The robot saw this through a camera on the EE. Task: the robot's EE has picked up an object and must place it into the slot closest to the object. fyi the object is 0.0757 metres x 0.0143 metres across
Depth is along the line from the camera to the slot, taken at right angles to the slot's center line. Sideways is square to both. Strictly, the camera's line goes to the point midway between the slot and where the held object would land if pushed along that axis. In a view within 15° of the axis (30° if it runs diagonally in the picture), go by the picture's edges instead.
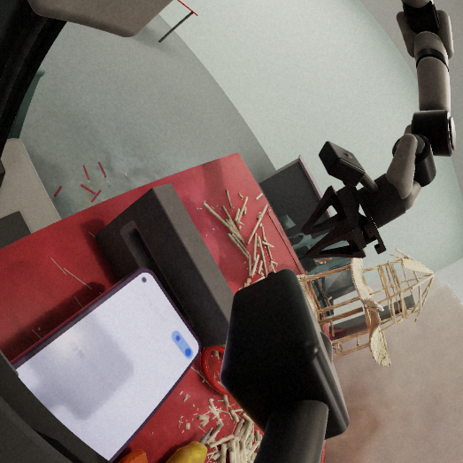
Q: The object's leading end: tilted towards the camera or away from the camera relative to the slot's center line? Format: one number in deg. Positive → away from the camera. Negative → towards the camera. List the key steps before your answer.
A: If it were straight, the object would be seen about 49° from end-on
It's seen about 55° from end-on
Its rear end leans 55 - 49 = 6° away from the camera, so its leading end points towards the camera
Answer: -6

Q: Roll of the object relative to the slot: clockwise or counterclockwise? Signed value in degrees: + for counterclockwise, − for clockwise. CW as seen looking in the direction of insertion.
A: -1

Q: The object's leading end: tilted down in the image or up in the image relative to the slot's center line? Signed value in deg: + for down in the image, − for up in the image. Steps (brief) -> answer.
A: Leading end at (172, 309)
50 mm back along its center line: (125, 356)
If it were straight, that would be at (125, 351)
The difference has a component of 4.8 px down in the image
At about 1.71 px/mm, that's 4.8 / 1.71 = 2.8 mm
Its rear end leans asin(2.8 / 50) = 3° that way, so its leading end points up in the image
Answer: -3

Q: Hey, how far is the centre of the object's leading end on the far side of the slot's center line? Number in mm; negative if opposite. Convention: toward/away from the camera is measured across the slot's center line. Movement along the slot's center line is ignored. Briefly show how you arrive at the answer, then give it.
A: Leading end at (172, 309), slot at (155, 278)
Gap along the axis ≈ 7.5 mm
Pushed straight in, it lands at (177, 303)
Its miss has a component of 0.8 px towards the camera
Scale that way ≈ 0.93 px/mm
Offset = 0.8 / 0.93 = 0.9 mm
Answer: -0.9
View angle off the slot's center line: 47 degrees
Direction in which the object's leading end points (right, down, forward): [0.51, -0.38, 0.77]
